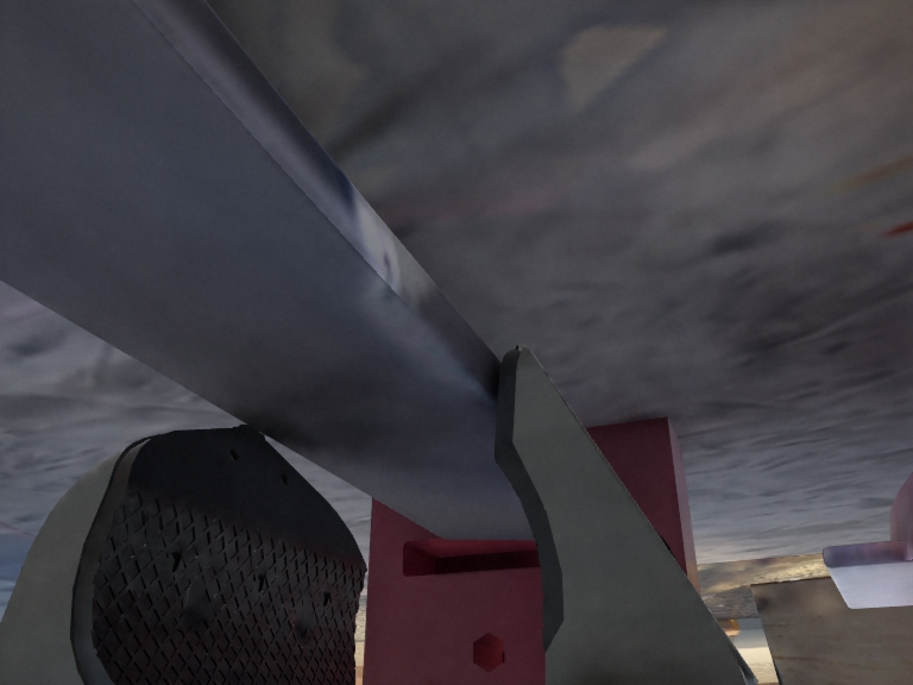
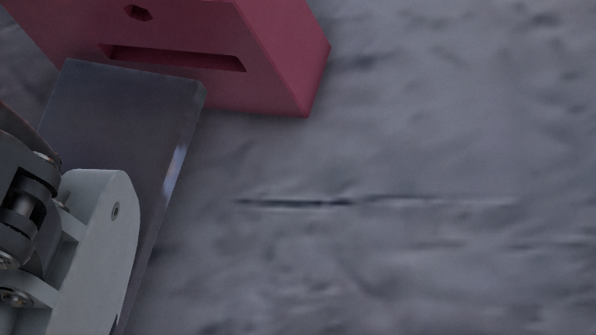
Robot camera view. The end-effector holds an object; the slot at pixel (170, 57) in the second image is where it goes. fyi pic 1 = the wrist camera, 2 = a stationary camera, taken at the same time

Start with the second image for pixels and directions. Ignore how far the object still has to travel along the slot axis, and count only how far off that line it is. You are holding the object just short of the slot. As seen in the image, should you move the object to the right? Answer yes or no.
Yes
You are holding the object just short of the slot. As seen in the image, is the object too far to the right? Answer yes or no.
No
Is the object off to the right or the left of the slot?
It's off to the left.
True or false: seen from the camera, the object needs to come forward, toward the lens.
True
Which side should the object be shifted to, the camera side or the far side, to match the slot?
The camera side, 9.9 mm.
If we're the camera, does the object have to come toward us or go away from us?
toward us
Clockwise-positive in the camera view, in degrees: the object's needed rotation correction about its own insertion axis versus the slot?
-5°
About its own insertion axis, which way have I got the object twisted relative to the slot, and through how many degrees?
Clockwise, through 5 degrees.
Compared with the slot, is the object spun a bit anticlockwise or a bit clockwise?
clockwise
